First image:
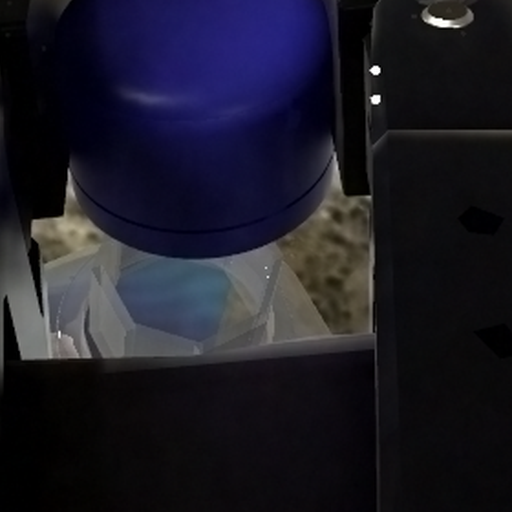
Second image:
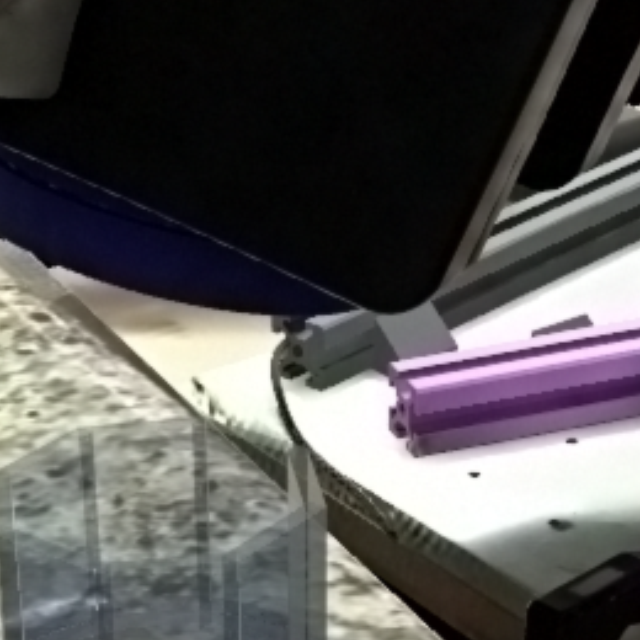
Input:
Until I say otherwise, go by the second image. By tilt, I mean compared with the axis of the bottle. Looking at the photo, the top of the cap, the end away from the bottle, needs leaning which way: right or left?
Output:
left
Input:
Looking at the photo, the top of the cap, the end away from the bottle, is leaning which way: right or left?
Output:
right
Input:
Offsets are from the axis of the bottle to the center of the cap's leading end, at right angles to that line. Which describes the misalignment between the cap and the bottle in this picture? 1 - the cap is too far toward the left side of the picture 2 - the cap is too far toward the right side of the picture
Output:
2
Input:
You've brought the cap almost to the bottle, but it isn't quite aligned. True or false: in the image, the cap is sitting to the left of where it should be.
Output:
False
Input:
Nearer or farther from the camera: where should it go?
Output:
farther
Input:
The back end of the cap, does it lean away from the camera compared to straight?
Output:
Yes
